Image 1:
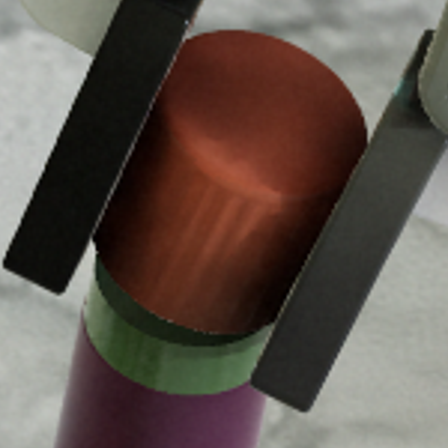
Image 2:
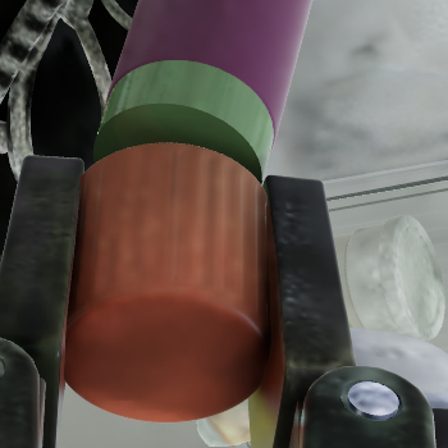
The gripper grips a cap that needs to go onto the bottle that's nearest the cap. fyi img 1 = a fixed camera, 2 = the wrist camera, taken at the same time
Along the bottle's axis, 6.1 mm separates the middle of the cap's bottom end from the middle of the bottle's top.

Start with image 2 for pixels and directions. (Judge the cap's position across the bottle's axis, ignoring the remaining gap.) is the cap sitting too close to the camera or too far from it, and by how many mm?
too far from the camera, 1.6 mm

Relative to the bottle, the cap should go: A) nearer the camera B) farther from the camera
A

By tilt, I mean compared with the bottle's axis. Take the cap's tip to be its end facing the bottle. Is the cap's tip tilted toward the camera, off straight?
No.

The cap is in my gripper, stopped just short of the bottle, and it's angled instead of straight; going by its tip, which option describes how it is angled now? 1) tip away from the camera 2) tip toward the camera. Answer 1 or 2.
1

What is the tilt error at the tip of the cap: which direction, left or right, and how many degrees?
Left, 10°

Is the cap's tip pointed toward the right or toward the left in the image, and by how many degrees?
Toward the left, 10°
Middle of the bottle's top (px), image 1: (189, 274)
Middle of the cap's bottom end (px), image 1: (197, 246)
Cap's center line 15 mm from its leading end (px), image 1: (242, 153)
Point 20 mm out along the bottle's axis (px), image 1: (216, 142)
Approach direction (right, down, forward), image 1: [-0.13, 0.71, 0.70]
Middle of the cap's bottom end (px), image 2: (168, 215)
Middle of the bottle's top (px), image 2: (176, 168)
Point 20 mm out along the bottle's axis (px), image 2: (138, 296)
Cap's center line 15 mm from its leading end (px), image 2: (164, 314)
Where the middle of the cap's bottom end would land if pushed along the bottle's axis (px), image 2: (179, 178)
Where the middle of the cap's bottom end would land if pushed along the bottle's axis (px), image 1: (189, 286)
